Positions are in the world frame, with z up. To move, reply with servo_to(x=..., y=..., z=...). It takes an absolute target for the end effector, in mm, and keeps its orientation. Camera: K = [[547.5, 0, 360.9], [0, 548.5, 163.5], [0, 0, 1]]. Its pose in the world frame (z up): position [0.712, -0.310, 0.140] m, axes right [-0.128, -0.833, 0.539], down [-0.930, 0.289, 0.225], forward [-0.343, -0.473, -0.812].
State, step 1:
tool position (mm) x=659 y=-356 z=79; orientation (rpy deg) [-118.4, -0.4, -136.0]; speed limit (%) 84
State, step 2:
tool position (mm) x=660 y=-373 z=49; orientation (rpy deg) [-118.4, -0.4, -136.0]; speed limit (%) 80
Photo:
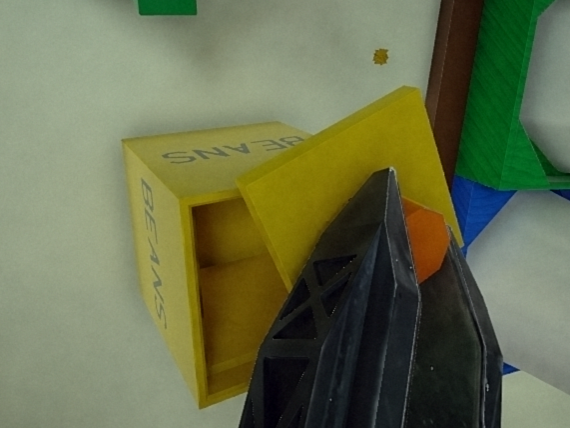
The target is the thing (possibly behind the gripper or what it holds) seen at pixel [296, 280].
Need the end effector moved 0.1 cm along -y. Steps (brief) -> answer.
Now at x=660 y=-373 z=49
Move by x=0 y=-1 z=0
x: 660 + 0 = 660
y: -373 - 1 = -374
z: 49 + 0 = 49
Answer: servo_to(x=660, y=-374, z=49)
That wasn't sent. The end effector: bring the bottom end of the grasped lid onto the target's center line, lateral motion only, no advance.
servo_to(x=645, y=-357, z=49)
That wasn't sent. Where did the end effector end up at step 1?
x=659 y=-356 z=79
